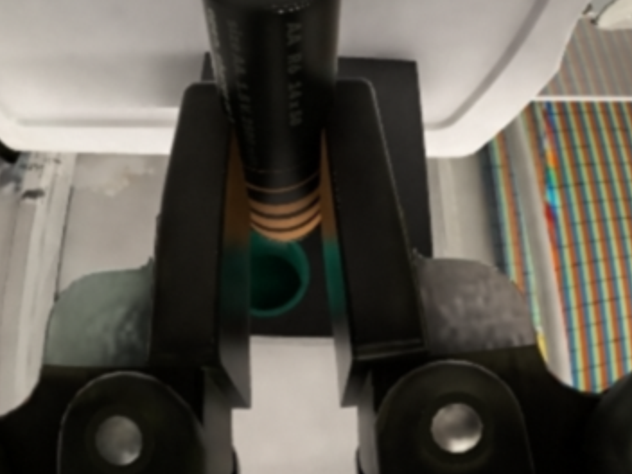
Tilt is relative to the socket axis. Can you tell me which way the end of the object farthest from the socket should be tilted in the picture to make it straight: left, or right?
Right
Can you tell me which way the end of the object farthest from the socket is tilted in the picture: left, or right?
Left
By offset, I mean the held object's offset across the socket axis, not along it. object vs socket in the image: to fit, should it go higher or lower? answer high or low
low
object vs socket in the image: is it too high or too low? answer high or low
high
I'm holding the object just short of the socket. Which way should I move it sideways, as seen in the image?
Left.
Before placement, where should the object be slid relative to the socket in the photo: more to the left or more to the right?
It should be slid more to the left.
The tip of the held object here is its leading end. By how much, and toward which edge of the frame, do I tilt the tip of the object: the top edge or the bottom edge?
8° toward the top edge
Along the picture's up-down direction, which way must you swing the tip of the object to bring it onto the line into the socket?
Upward
